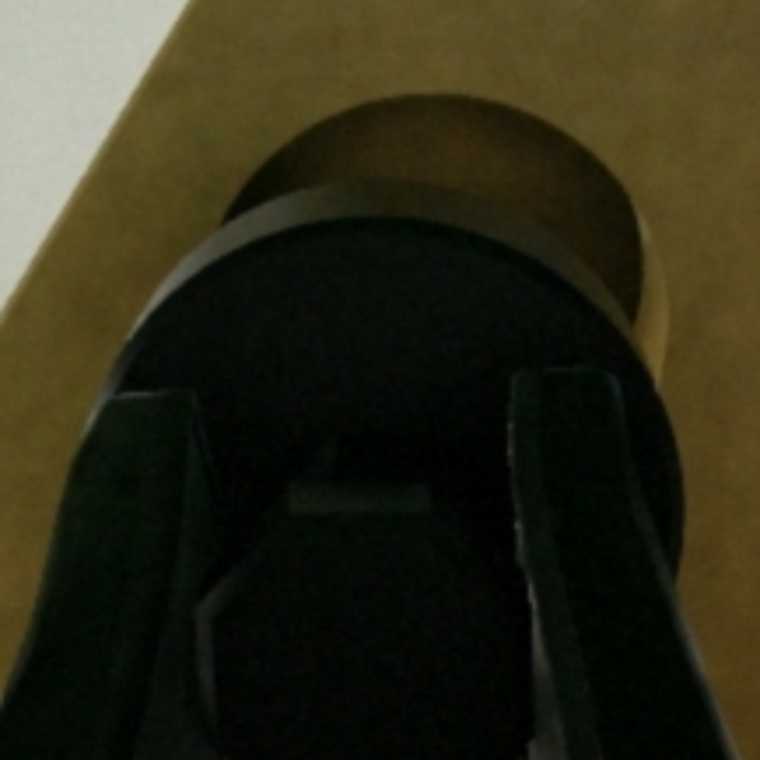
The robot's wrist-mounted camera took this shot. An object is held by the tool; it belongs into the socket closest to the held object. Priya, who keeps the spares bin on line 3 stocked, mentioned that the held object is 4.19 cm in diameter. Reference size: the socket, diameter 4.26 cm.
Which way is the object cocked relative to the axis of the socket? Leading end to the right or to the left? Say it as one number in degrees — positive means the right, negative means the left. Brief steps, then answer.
Leading end at [382, 446]
30 mm back along its center line: [370, 593]
If it were straight, that would be at [380, 606]
The difference has a component of 9.1 px to the left
At about 16.08 px/mm, that's 9.1 / 16.08 = 0.6 mm
Its back end leans asin(0.6 / 30) = 1° that way, so its leading end points to the right
So: 1
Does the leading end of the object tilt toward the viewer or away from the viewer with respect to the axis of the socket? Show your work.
Leading end at [382, 446]
30 mm back along its center line: [370, 593]
If it were straight, that would be at [380, 606]
The difference has a component of 12.6 px toward the viewer
At about 15.07 px/mm, that's 12.6 / 15.07 = 0.8 mm
Its back end leans asin(0.8 / 30) = 2° that way, so its leading end points away from the viewer
So: away
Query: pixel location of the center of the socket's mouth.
[431, 323]
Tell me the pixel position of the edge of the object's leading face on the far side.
[389, 705]
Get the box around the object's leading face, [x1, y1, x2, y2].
[111, 178, 659, 704]
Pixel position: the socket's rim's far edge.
[436, 544]
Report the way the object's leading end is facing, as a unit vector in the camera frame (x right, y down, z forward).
[0.09, -0.17, 0.98]
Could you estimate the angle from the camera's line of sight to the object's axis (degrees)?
18
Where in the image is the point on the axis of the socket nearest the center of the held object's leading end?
[439, 441]
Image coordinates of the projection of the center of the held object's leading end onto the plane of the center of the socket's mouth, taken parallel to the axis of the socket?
[384, 328]
